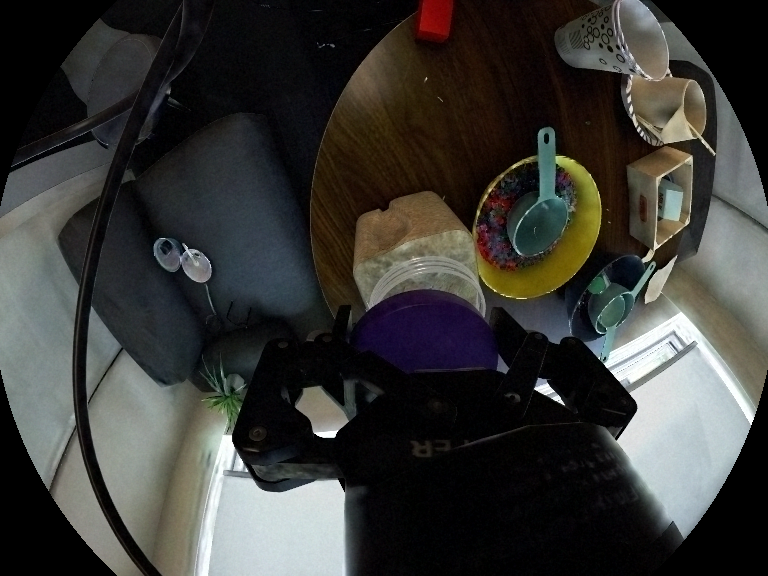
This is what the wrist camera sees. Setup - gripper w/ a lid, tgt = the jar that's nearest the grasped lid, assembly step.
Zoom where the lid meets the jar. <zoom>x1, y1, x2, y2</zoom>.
<zoom>260, 180, 570, 490</zoom>
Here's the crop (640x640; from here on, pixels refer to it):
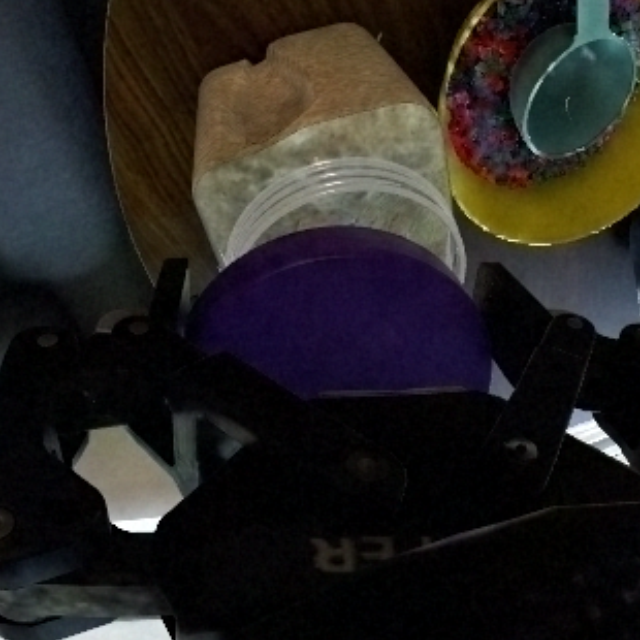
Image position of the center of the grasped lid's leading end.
(331,372)
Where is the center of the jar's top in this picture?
(352,291)
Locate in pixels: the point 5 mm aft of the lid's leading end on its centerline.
(334,382)
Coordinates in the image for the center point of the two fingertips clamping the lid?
(331,270)
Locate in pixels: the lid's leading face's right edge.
(480,328)
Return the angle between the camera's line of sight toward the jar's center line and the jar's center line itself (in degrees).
43.8 deg
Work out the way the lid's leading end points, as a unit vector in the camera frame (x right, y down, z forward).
[-0.03, -0.36, 0.93]
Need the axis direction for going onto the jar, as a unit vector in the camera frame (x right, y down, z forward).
[-0.06, -0.57, 0.82]
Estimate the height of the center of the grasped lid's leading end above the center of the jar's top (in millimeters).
37.5 mm
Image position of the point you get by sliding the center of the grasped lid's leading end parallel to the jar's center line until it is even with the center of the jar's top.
(314,291)
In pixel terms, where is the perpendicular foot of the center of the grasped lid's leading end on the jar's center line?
(375,371)
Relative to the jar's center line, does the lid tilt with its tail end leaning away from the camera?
no
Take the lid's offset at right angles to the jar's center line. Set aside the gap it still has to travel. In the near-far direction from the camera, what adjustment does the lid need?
Move it farther from the camera.
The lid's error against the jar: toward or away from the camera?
Toward
